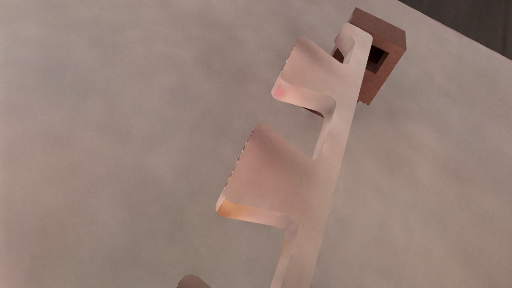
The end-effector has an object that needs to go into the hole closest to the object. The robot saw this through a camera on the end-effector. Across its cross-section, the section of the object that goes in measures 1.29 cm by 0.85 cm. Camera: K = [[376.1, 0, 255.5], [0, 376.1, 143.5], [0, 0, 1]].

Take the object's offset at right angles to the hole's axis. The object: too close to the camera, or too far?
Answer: Too close

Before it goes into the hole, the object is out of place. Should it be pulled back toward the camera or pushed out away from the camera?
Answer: Pushed out

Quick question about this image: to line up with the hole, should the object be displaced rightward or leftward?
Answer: It should be displaced rightward.

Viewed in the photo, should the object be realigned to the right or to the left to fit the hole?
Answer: Right

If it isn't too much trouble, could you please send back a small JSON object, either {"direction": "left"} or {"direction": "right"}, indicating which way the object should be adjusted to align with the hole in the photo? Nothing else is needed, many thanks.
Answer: {"direction": "right"}

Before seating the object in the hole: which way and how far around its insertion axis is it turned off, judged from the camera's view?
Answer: clockwise 3°

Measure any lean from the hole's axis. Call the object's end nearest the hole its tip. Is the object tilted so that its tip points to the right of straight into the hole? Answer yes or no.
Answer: yes

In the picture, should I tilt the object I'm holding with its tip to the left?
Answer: Yes

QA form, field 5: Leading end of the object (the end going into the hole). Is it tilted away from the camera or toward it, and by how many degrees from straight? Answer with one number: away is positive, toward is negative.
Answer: -15°

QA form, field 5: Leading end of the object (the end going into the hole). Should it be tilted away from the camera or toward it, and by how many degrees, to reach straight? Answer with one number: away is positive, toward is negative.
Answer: 15°

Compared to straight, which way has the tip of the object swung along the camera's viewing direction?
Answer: Toward the camera
